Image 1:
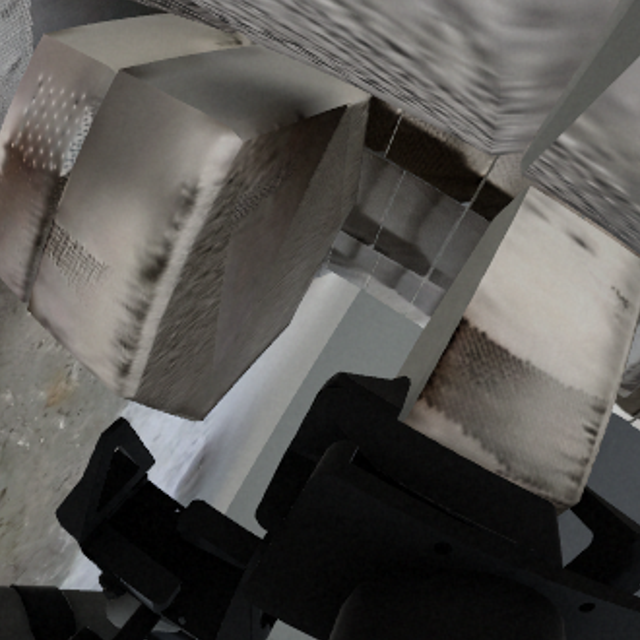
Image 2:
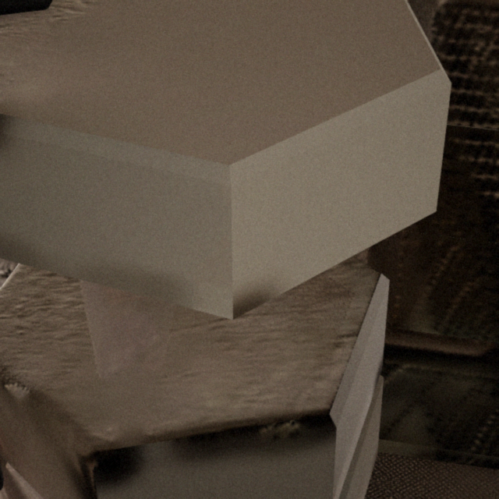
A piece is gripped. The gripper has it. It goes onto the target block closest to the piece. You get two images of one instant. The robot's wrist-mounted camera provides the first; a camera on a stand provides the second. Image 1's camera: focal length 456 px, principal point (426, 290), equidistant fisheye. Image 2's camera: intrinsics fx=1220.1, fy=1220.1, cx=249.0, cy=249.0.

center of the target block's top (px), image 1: (273, 269)
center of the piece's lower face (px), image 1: (417, 353)
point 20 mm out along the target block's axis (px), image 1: (302, 287)
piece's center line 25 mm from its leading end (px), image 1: (455, 375)
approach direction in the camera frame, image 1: [-0.86, -0.51, 0.01]
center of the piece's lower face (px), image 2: (199, 160)
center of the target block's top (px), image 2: (179, 302)
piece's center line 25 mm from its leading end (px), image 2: (197, 115)
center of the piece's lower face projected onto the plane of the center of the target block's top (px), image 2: (204, 310)
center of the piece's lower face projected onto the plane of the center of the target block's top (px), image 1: (281, 271)
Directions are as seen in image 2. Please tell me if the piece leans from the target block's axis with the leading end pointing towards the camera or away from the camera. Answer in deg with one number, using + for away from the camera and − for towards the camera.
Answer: 1
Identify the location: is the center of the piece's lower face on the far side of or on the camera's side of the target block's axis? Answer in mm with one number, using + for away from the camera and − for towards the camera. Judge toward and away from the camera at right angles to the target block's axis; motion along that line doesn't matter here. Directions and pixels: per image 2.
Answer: -7.1
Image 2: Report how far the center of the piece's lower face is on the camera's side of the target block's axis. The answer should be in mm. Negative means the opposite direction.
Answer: 7.1
